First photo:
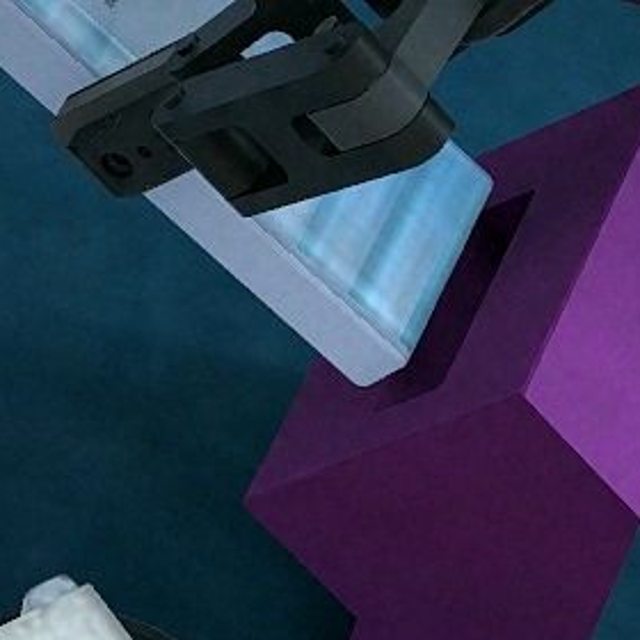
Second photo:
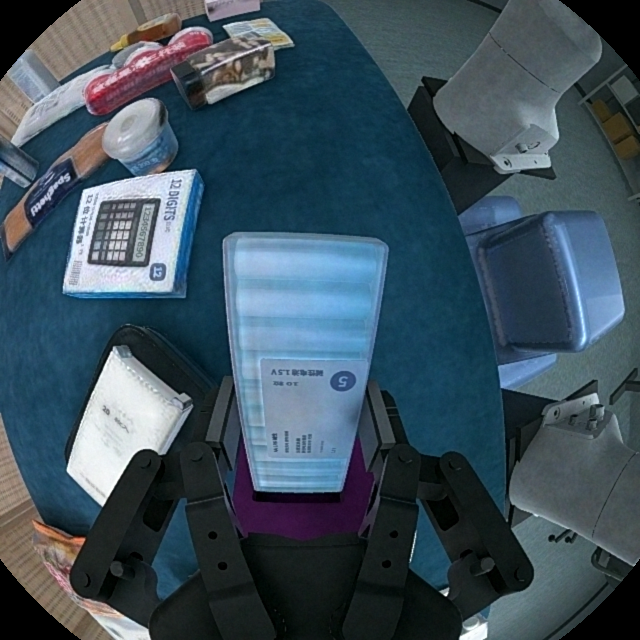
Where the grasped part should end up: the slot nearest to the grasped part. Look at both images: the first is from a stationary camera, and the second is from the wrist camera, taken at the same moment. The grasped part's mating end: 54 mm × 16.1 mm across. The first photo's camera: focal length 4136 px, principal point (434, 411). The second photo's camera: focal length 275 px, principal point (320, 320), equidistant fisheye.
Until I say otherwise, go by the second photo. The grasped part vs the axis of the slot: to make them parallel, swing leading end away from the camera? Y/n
Yes

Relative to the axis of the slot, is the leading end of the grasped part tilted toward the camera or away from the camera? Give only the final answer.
Toward

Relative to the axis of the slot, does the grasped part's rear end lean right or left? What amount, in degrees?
0°
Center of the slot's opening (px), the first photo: (455, 299)
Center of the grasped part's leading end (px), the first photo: (431, 286)
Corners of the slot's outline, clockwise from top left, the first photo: (468, 216), (537, 187), (441, 387), (370, 414)
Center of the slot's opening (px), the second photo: (298, 489)
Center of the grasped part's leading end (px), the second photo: (298, 483)
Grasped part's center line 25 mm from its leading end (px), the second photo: (298, 462)
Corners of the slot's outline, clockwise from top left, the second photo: (254, 474), (342, 475), (345, 502), (251, 501)
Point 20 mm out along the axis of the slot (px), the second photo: (298, 476)
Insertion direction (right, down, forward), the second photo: [-0.07, 0.86, 0.51]
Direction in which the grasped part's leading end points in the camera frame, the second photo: [-0.06, 0.90, 0.44]
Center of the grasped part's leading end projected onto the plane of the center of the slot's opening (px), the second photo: (298, 486)
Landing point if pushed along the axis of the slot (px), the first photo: (447, 303)

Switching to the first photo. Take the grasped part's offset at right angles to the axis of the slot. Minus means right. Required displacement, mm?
-1.7 mm

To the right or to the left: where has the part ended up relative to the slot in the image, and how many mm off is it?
To the left, 1.7 mm
